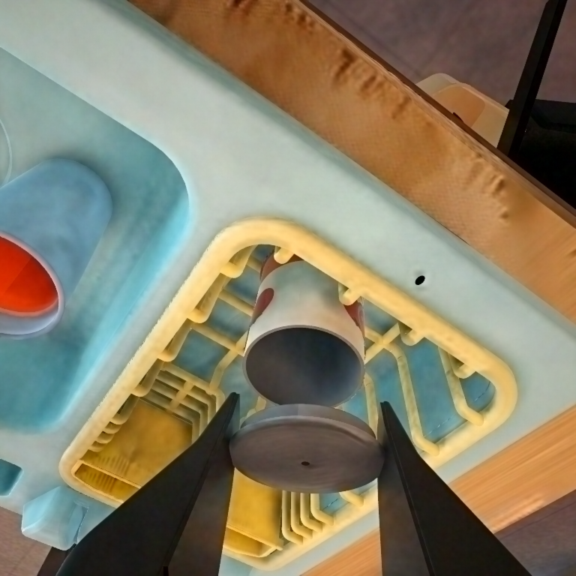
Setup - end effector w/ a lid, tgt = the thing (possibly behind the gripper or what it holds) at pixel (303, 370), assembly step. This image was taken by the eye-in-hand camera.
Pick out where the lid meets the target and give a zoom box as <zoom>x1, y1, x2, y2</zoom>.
<zoom>210, 180, 540, 510</zoom>
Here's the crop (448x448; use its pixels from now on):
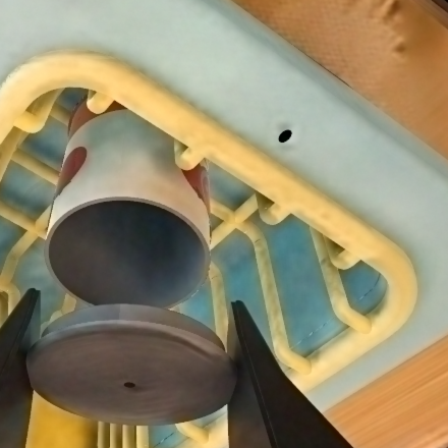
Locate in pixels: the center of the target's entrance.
(126, 259)
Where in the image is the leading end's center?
(132, 352)
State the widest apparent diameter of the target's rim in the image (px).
158 px
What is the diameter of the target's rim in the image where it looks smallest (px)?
112 px
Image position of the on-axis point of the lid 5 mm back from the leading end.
(130, 373)
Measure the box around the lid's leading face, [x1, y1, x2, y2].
[40, 302, 226, 393]
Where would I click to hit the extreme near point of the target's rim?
(130, 198)
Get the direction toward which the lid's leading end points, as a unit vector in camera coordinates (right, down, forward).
[0.08, -0.73, 0.68]
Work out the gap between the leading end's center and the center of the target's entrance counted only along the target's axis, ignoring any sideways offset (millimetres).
35.4 mm
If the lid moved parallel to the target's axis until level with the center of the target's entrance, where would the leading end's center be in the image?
(139, 241)
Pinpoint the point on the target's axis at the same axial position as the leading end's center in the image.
(117, 370)
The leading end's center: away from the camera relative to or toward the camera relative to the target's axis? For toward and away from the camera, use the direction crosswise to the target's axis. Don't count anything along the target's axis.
Toward
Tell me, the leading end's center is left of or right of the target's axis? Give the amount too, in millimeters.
Right, 3.0 mm
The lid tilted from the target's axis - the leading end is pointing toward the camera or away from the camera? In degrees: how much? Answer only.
Toward, 10.3 degrees
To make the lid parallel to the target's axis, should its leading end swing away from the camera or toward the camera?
Away
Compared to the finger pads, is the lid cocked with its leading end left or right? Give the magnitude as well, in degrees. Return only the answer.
Right, 0.4 degrees
